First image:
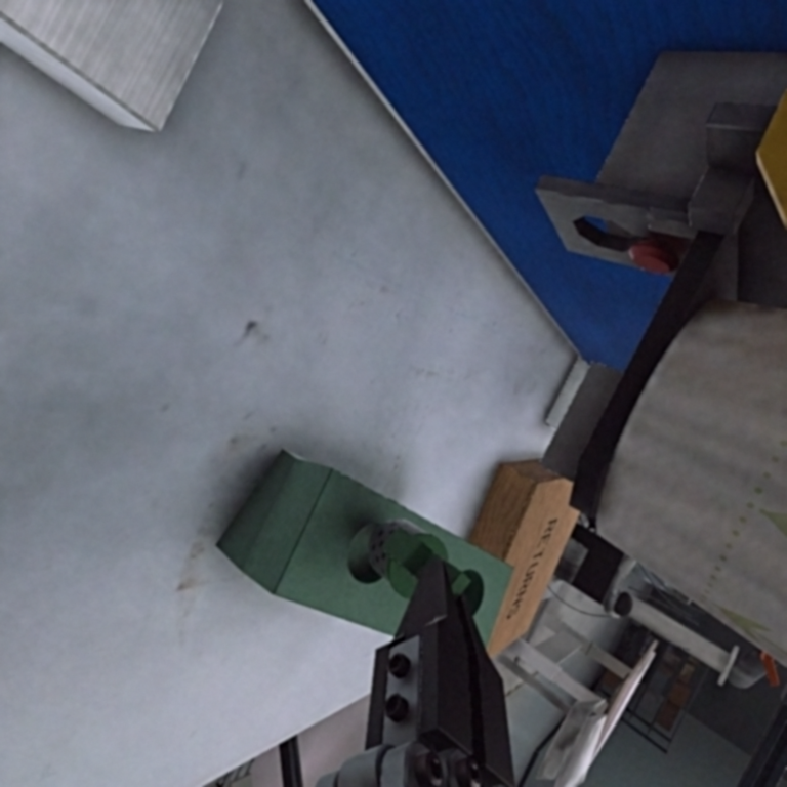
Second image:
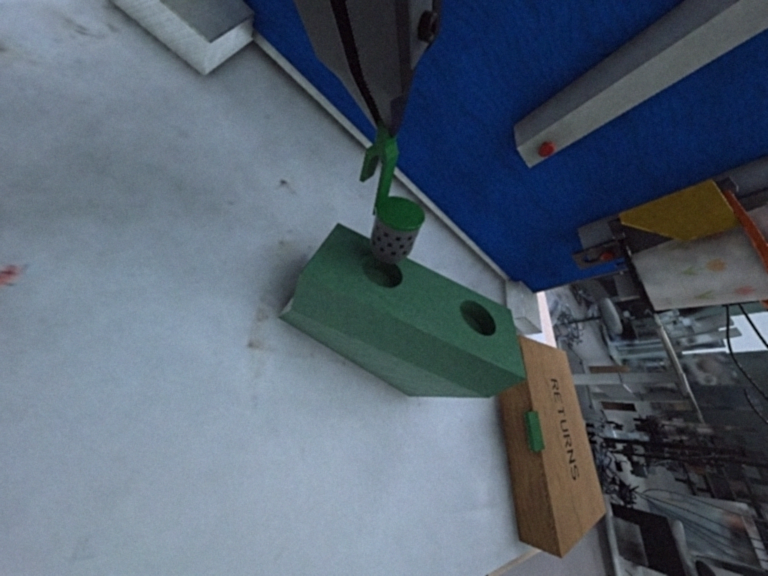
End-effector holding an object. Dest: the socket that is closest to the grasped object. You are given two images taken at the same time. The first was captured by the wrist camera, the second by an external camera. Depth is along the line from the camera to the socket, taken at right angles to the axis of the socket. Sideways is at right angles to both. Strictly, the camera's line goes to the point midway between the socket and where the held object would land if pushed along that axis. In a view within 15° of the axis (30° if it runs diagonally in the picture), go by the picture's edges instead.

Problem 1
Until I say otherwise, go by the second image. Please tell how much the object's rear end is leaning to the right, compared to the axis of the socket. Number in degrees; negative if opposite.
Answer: -9

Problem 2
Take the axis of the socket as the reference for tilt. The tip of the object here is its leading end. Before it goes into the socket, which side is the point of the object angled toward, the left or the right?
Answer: It's angled toward the right.

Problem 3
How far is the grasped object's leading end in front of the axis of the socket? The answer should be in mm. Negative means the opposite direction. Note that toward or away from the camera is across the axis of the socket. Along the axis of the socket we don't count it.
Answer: -6.2

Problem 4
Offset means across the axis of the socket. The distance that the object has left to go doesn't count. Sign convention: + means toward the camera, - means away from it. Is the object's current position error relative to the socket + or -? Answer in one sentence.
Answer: The error is -.

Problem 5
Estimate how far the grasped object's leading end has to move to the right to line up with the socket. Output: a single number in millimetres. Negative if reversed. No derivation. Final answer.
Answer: 2.3

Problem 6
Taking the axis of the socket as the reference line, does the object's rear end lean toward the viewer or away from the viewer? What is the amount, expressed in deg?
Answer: Toward, 9°

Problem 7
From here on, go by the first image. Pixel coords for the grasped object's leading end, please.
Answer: (389, 543)

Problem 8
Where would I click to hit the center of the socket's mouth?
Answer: (373, 553)

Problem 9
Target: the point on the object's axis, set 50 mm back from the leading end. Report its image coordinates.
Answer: (450, 590)

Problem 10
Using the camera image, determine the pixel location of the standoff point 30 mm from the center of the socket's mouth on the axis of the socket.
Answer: (417, 573)

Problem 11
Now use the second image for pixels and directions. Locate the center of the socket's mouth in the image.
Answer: (382, 270)

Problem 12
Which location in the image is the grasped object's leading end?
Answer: (389, 250)

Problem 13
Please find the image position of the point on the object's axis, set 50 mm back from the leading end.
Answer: (414, 166)

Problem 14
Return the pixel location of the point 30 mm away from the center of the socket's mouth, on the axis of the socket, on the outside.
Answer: (405, 230)

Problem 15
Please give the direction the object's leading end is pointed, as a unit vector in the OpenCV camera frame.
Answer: [-0.19, 0.60, 0.78]

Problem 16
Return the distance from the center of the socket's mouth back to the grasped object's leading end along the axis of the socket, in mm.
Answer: 9.8 mm

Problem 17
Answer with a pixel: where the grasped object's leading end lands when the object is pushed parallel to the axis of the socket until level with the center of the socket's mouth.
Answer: (382, 262)

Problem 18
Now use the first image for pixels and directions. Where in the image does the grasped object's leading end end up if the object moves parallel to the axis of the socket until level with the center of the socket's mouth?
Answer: (376, 537)

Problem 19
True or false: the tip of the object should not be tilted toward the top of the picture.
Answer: True

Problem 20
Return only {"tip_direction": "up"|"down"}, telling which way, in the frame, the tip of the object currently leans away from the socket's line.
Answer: {"tip_direction": "up"}
